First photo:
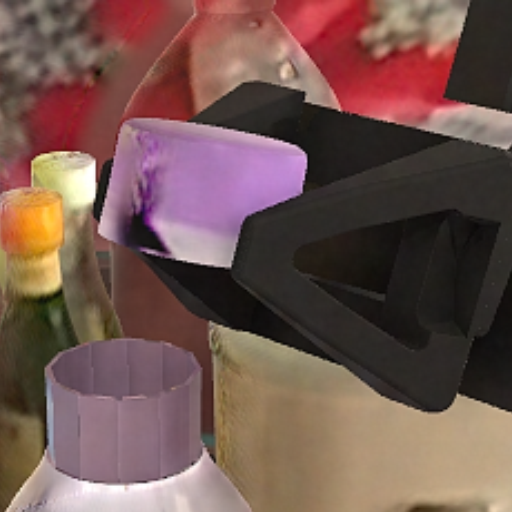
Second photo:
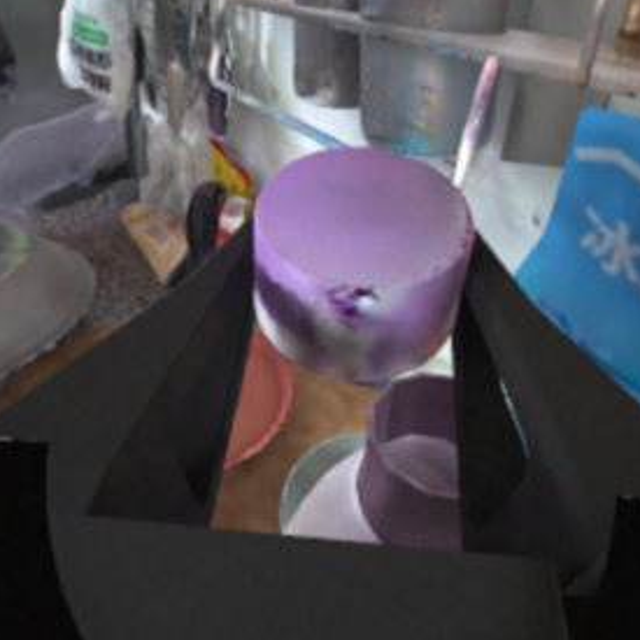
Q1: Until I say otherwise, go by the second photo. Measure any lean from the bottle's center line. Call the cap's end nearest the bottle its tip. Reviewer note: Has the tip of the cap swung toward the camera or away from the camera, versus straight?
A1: The tip has swung 15° away from the camera.
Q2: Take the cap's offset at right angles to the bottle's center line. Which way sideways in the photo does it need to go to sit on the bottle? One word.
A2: right
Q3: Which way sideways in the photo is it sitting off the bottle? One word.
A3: left
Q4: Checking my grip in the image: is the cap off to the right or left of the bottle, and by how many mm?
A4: Left, 27.7 mm
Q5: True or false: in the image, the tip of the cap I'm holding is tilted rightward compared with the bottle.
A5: False
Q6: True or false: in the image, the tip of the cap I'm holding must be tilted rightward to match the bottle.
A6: True
